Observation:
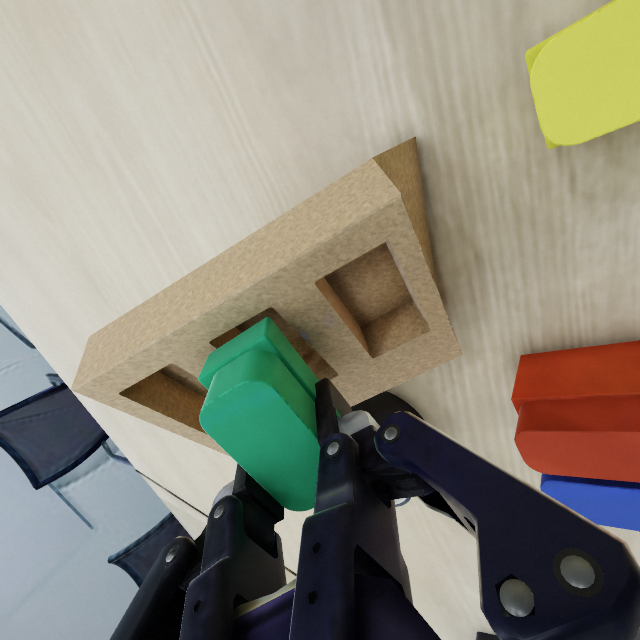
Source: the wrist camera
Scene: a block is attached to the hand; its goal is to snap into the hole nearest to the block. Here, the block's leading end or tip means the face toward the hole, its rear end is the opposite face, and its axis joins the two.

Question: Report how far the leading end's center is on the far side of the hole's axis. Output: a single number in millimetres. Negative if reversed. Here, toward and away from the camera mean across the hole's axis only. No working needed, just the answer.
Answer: 0.0
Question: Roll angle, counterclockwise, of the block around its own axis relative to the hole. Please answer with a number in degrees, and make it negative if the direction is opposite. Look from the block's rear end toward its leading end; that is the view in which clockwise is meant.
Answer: 1
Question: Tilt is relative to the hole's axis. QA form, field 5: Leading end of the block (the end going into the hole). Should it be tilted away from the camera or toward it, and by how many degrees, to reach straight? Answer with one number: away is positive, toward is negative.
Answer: -22°
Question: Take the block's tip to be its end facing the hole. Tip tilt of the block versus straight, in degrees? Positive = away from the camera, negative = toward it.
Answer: +22°
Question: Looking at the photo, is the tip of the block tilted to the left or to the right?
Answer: To the right.
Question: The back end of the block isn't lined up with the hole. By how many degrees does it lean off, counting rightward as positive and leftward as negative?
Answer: -6°
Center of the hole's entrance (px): [281, 360]
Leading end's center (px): [281, 387]
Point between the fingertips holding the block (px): [297, 414]
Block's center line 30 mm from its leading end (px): [279, 435]
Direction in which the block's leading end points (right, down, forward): [-0.08, -0.40, 0.91]
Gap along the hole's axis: 15.0 mm
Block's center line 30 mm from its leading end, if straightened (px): [291, 453]
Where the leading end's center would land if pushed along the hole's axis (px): [277, 361]
